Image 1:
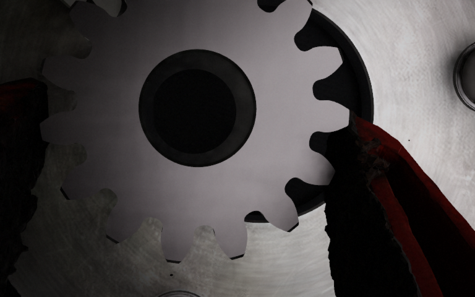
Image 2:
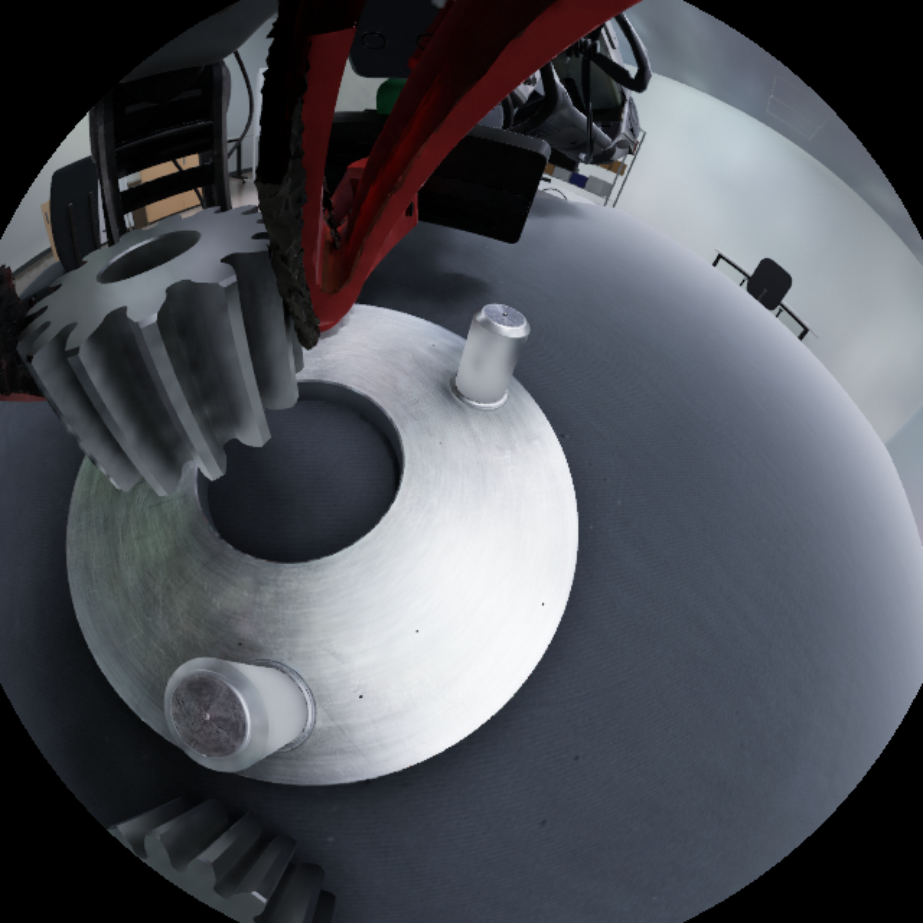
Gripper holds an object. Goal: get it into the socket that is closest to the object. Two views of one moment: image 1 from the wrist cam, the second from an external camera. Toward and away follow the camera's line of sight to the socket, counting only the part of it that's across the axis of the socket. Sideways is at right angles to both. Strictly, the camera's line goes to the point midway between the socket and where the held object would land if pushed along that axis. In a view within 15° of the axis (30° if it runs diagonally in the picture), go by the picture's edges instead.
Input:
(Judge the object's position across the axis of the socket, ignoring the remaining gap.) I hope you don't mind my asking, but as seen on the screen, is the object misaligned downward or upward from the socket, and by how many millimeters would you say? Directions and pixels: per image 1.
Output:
Downward, 0.6 mm

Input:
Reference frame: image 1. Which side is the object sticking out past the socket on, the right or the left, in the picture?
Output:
left
